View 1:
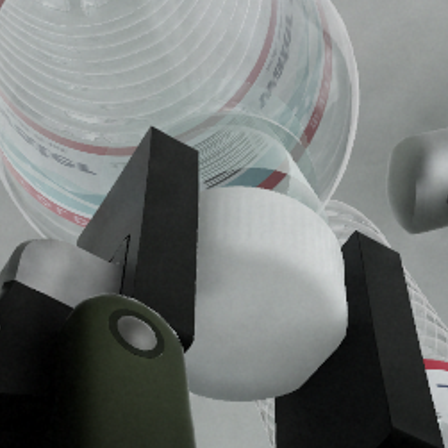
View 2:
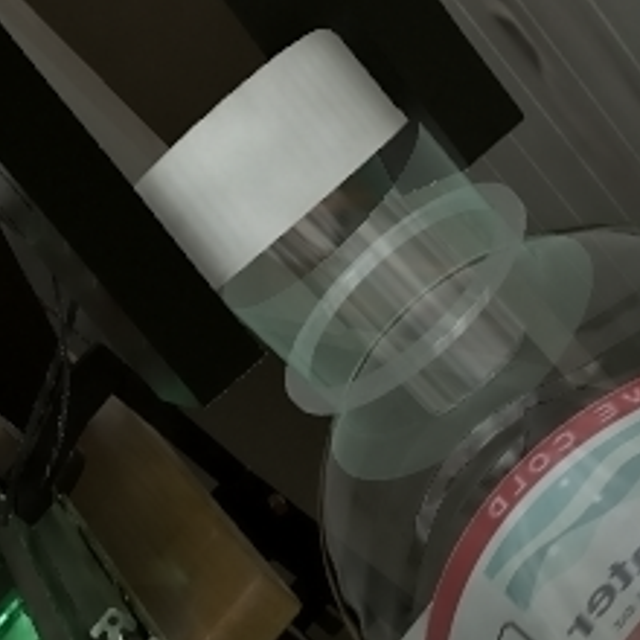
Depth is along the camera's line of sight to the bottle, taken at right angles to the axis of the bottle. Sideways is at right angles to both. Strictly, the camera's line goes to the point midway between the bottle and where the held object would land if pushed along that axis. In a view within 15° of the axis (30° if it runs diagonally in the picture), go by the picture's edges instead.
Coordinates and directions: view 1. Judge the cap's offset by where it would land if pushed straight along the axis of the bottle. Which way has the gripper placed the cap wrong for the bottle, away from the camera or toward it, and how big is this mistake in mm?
Away from the camera, 2.9 mm.
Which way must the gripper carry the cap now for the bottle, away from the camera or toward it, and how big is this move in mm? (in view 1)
Toward the camera, 2.9 mm.
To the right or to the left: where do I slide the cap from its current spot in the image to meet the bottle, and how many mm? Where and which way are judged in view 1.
To the right, 1.6 mm
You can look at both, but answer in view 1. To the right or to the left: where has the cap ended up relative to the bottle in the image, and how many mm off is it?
To the left, 1.6 mm
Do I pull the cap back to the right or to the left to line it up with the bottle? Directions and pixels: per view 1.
right
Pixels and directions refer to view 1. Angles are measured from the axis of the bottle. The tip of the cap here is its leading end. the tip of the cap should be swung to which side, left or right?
left
